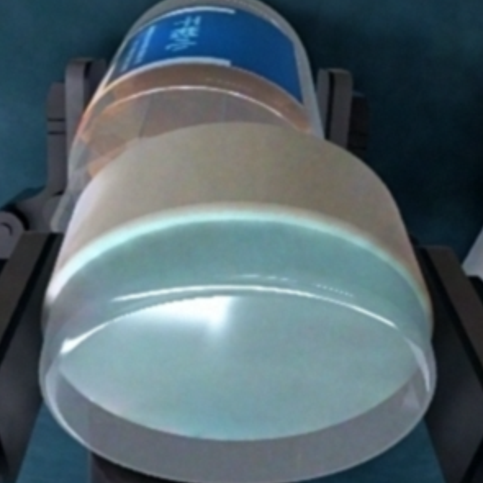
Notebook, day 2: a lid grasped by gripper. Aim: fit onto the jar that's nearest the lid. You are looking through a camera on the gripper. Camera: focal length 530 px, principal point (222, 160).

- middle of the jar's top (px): (191, 252)
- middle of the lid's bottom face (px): (235, 256)
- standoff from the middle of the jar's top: 4 mm
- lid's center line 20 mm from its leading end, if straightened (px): (233, 337)
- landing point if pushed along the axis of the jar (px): (235, 243)
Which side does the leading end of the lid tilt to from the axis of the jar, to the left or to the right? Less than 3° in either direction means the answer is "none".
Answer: none
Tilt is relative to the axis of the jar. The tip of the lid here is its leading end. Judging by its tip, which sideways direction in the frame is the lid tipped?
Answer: Left
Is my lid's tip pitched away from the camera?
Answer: No.
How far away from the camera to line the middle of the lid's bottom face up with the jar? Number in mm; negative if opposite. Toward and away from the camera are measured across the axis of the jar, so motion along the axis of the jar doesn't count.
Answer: 4
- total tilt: 3°
